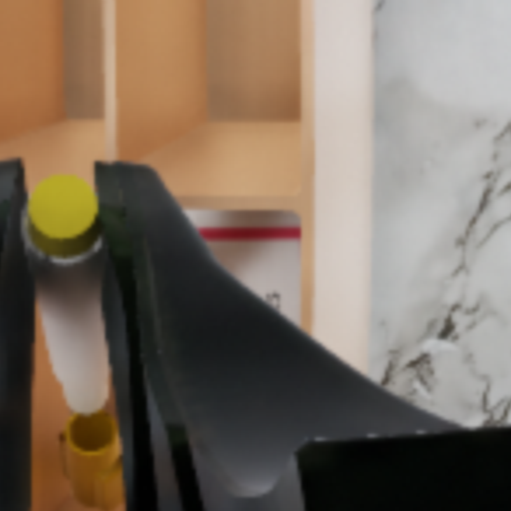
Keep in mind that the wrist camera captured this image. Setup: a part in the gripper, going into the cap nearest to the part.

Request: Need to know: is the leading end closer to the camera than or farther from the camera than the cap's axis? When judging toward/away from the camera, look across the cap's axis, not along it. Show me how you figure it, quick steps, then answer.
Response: Leading end at (86, 394), cap at (91, 431)
Gap along the axis ≈ 10.3 mm
Pushed straight in, it lands at (88, 417)
Its miss has a component of 14.3 px farther from the camera
Scale that way ≈ 4.85 px/mm
Offset = 14.3 / 4.85 = 2.9 mm
Answer: Farther
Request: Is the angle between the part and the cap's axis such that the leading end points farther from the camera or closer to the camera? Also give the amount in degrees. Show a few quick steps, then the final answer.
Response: If it were straight, the part would be seen about 25° from end-on
It's seen about 12° from end-on
Its tail end leans 25 - 12 = 13° closer to the camera, so its leading end points farther from the camera
Answer: Farther, 13 degrees
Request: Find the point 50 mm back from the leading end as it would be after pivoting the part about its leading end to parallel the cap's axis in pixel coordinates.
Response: (73, 247)
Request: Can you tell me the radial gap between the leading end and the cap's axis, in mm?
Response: 3.0 mm
